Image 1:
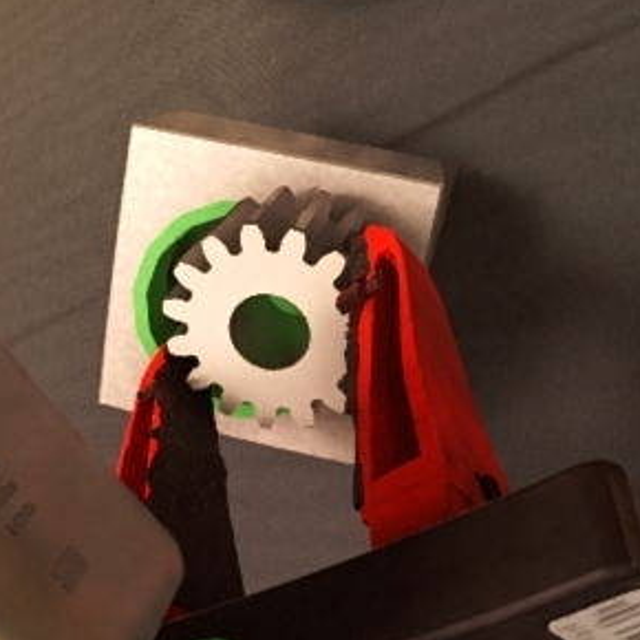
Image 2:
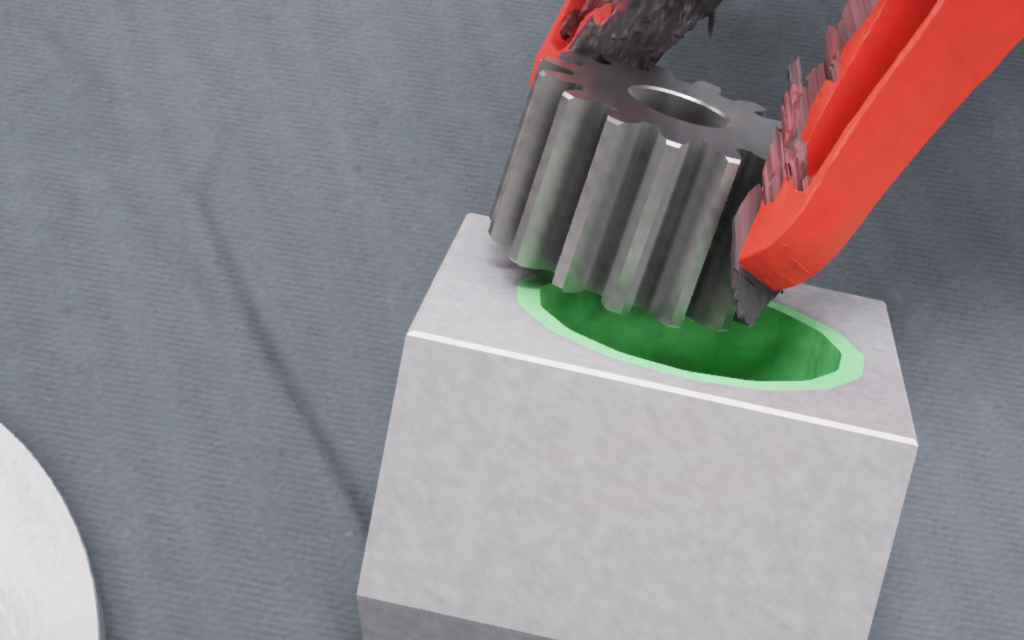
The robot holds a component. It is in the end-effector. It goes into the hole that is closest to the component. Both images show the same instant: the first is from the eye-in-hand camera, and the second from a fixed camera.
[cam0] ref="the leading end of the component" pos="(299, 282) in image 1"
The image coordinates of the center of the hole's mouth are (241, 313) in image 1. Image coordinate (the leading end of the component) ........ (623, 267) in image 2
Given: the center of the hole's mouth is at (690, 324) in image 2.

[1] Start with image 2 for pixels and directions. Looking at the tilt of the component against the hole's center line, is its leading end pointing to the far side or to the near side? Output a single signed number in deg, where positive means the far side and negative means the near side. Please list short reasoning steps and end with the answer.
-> Leading end at (623, 267)
20 mm back along its center line: (667, 142)
If it were straight, that would be at (652, 136)
The difference has a component of 1.3 px to the near side
At about 1.4 px/mm, that's 1.3 / 1.4 = 0.9 mm
Its tail end leans asin(0.9 / 20) = 3° that way, so its leading end points to the far side
Answer: 3

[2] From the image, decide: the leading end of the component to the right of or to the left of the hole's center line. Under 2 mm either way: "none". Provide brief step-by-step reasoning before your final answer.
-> Leading end at (623, 267), hole at (690, 324)
Gap along the axis ≈ 3.1 mm
Pushed straight in, it lands at (619, 287)
Its miss has a component of 77.3 px left
Scale that way ≈ 6.92 px/mm
Offset = 77.3 / 6.92 = 11.2 mm
Answer: Left

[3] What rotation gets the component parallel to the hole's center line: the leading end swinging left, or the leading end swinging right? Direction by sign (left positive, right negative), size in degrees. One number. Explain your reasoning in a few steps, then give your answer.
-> Leading end at (623, 267)
20 mm back along its center line: (667, 142)
If it were straight, that would be at (652, 136)
The difference has a component of 16.1 px right
At about 6.94 px/mm, that's 16.1 / 6.94 = 2.3 mm
Its tail end leans asin(2.3 / 20) = 7° that way, so its leading end points left
Answer: -7

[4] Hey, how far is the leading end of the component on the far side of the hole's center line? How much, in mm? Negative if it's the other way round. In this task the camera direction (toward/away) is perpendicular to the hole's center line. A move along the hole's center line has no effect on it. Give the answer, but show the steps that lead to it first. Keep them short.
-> Image 2: leading end at (623, 267), hole at (690, 324)
Image 1: leading end at (299, 282), hole at (241, 313)
Let g be the gap along the axis, d the offset away from image 2's camera, and s the offset to the right in image 2
s ≈ -11.2 mm
In image 2 it looks 6.1 mm out along the axis: 0.96 g + 0.27 d = 6.1
In image 1 it looks 6.2 mm across the axis (right is positive): 0.92 d + 0.38 s = 6.2
Solving: g = 3.2 mm, d = 11.4 mm
Answer: 11.4

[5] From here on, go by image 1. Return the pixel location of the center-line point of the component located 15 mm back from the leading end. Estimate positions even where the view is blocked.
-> (282, 310)

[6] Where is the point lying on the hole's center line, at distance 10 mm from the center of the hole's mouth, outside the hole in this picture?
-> (231, 328)

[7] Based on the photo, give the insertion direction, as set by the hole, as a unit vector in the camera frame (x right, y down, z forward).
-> [0.15, -0.22, 0.96]

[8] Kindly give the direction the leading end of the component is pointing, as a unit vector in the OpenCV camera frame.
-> [0.22, -0.32, 0.92]

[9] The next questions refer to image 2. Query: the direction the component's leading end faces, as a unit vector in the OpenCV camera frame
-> [-0.30, 0.89, 0.34]

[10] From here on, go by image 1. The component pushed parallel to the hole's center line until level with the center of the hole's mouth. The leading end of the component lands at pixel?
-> (301, 278)
